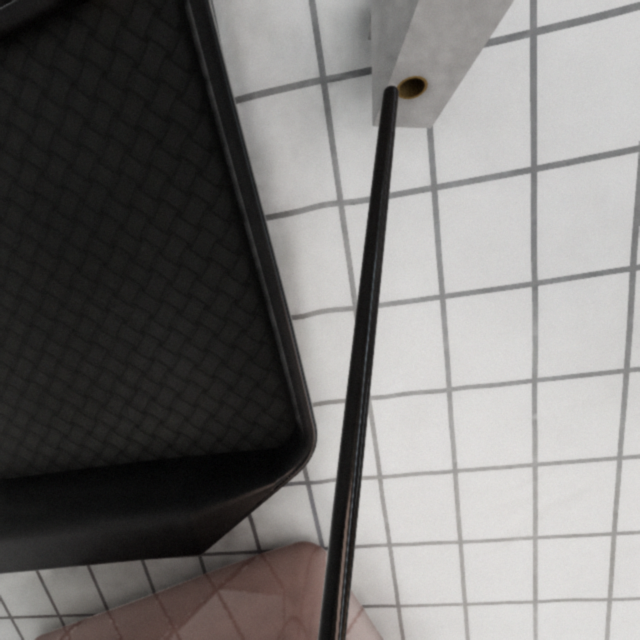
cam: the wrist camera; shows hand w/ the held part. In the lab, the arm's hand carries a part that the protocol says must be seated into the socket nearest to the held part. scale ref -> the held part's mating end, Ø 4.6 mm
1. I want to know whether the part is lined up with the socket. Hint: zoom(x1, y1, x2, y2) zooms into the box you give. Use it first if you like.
zoom(280, 0, 520, 240)
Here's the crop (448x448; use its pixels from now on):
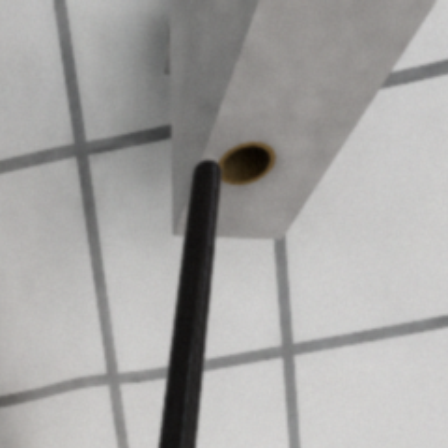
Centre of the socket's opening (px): (245, 164)
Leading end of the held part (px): (207, 167)
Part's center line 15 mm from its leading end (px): (195, 274)
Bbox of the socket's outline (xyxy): [221, 146, 270, 181]
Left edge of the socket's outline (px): (221, 169)
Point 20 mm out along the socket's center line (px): (248, 296)
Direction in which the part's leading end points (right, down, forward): [0.11, -0.99, 0.04]
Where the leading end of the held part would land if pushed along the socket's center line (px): (206, 126)

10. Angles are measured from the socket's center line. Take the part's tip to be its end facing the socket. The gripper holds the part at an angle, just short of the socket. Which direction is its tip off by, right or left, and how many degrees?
Right, 7 degrees

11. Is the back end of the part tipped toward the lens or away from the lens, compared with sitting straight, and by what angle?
Toward the lens, 2°

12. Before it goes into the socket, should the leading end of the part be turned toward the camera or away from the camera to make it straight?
toward

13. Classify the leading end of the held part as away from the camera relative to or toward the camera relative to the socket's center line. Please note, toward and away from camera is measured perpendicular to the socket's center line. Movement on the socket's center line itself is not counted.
Toward

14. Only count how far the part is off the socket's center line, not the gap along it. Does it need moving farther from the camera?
Yes.
